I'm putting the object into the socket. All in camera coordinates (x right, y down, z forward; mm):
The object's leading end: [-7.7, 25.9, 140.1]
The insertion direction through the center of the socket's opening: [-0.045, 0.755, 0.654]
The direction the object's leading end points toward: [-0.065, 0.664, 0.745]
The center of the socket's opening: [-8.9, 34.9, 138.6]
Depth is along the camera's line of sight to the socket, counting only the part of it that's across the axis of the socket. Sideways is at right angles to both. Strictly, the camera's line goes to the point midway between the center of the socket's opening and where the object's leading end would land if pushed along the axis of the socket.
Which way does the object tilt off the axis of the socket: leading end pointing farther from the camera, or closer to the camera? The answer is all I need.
Farther
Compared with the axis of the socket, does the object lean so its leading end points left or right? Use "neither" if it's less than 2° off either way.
neither
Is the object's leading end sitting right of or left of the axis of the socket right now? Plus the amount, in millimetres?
1.3 mm right
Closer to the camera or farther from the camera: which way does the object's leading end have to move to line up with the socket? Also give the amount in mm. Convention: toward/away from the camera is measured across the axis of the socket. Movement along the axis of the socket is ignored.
7.0 mm closer
